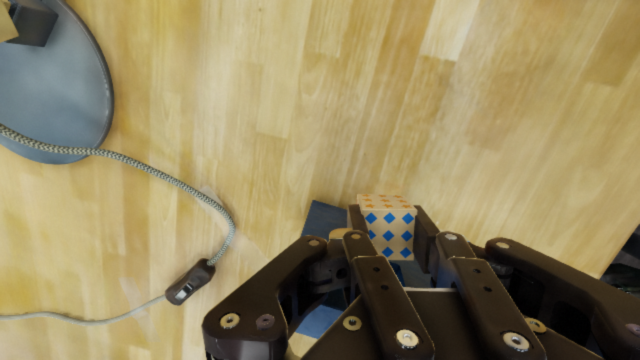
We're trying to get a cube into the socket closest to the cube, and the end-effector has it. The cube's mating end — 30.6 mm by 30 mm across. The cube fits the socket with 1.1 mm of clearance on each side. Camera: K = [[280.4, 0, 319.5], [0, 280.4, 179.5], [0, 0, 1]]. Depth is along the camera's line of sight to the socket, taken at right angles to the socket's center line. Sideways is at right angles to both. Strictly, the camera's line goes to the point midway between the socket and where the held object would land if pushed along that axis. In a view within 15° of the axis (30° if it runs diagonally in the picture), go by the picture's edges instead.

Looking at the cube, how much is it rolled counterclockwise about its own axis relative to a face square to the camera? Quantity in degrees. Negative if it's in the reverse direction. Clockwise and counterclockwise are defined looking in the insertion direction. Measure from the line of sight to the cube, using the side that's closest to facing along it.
12
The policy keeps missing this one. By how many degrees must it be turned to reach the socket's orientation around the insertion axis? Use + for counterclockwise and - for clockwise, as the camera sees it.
-4°
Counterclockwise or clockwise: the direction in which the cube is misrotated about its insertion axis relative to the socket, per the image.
counterclockwise
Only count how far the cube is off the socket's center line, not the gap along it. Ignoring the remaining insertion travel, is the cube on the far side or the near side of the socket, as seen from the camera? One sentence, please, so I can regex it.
It is on the far side.
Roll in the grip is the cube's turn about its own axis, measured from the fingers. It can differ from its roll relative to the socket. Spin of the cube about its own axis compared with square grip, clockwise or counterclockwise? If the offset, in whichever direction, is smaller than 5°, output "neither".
neither
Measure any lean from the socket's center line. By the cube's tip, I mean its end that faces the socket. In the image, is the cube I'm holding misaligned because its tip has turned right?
Yes
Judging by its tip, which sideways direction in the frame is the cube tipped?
Right
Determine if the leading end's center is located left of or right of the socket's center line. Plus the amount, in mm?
3.8 mm left
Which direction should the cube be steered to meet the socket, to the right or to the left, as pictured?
It should be steered to the right.
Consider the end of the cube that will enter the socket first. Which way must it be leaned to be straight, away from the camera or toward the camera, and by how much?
Away from the camera, 3°
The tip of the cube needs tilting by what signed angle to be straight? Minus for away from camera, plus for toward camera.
-3°
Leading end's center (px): (381, 249)
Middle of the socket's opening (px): (378, 273)
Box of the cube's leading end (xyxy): [354, 238, 413, 262]
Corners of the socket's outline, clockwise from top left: (352, 250), (400, 264), (409, 300), (352, 283)
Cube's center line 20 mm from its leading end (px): (384, 218)
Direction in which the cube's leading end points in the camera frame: [-0.03, 0.98, 0.22]
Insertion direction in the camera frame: [-0.26, 0.90, 0.35]
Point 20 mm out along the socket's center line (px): (389, 246)
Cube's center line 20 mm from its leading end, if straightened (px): (393, 221)
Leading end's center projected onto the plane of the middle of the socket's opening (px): (373, 268)
